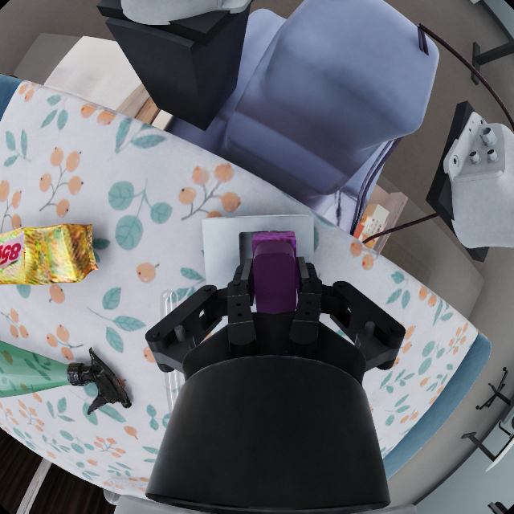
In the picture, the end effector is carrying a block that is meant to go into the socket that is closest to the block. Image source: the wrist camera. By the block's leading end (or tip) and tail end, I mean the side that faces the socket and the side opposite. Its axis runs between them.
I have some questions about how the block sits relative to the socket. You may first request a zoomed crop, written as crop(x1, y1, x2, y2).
crop(200, 200, 350, 350)
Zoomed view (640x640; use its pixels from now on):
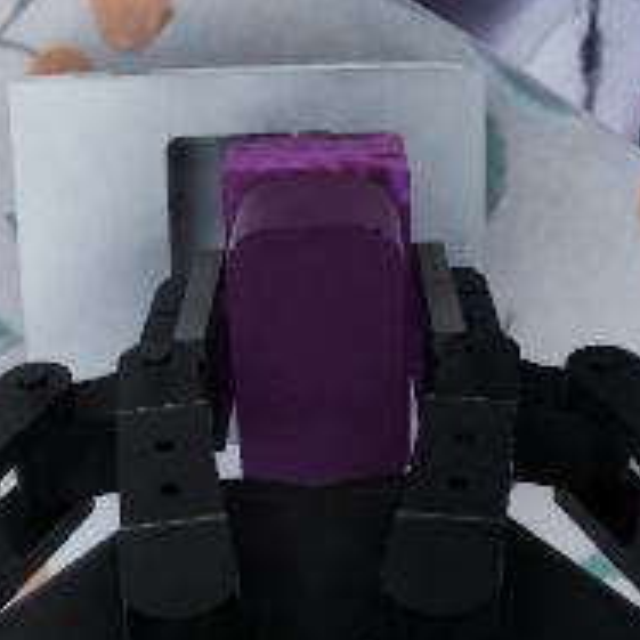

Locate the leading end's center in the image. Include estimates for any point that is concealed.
(323, 287)

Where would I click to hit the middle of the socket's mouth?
(256, 293)

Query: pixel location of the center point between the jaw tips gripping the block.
(322, 305)

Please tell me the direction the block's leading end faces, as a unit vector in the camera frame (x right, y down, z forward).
[0.08, -0.39, 0.92]

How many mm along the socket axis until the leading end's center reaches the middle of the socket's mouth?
10.2 mm

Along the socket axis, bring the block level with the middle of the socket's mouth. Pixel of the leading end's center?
(313, 276)

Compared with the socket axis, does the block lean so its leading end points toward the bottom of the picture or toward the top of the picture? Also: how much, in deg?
12° up

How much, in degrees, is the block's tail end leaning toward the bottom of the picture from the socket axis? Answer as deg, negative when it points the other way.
+12

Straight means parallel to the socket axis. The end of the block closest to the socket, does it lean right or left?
It leans right.

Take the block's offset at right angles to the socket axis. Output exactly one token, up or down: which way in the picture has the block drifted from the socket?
up

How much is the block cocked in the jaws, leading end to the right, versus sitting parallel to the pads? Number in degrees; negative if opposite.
+1

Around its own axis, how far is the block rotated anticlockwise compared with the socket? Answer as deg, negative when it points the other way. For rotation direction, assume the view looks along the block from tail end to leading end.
+3

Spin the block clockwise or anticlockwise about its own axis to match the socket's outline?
Clockwise

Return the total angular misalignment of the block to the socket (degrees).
18
